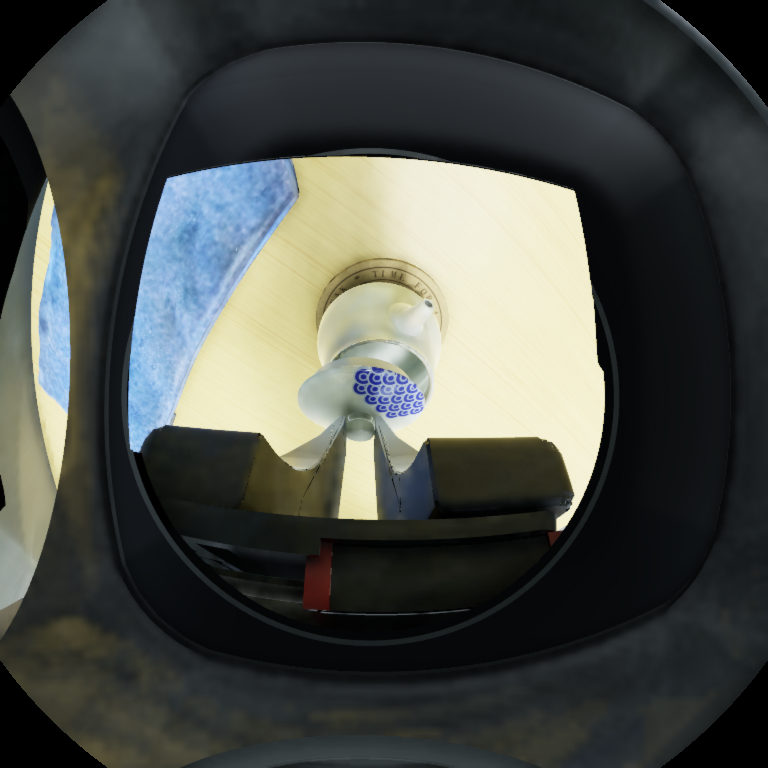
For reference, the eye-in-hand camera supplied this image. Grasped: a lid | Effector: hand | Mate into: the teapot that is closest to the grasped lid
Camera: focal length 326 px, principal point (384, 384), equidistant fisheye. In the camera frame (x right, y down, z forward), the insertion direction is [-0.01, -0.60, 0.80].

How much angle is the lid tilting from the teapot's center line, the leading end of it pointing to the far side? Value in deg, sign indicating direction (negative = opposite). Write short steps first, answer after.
Leading end at (361, 387)
20 mm back along its center line: (359, 421)
If it were straight, that would be at (359, 413)
The difference has a component of 9.8 px to the far side
At about 1.55 px/mm, that's 9.8 / 1.55 = 6.3 mm
Its tail end leans asin(6.3 / 20) = 18° that way, so its leading end points to the near side
=> -18

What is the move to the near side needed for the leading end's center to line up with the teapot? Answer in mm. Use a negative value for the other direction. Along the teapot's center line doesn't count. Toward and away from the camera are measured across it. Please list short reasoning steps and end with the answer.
Leading end at (361, 387), teapot at (379, 388)
Gap along the axis ≈ 11.8 mm
Pushed straight in, it lands at (362, 374)
Its miss has a component of 13.6 px to the near side
Scale that way ≈ 1.46 px/mm
Offset = 13.6 / 1.46 = 9.3 mm
=> -9.3
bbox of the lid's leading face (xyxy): [312, 355, 411, 412]
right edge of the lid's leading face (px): (411, 389)
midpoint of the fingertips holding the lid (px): (359, 413)
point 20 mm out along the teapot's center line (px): (379, 412)
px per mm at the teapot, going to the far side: 1.4
